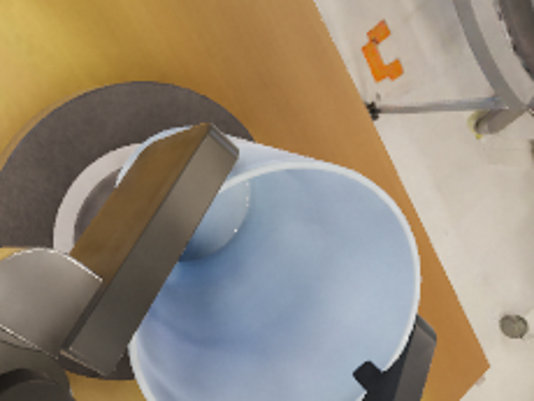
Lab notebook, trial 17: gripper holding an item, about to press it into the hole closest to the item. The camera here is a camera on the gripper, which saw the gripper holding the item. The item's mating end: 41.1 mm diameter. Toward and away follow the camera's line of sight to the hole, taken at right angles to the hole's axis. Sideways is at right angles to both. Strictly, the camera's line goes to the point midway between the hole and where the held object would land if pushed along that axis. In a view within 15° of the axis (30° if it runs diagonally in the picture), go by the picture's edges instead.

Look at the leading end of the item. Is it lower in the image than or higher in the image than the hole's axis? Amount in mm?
Higher, 14 mm
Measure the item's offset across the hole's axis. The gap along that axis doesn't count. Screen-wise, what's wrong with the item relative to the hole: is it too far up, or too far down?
It's too far up on the screen.
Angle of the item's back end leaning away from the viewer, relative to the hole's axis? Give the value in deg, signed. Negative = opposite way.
-2
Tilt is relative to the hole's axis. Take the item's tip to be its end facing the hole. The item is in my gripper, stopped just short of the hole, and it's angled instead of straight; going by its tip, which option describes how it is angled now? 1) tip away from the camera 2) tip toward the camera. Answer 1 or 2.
1
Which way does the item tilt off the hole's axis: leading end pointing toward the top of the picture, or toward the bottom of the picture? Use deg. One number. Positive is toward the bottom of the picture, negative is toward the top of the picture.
-9
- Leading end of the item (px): [184, 196]
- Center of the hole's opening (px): [147, 234]
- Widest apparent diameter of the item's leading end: 143 px
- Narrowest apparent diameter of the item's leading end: 131 px
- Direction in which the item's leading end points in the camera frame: [-0.29, -0.22, 0.93]
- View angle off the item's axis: 22°
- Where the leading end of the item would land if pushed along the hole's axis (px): [171, 190]
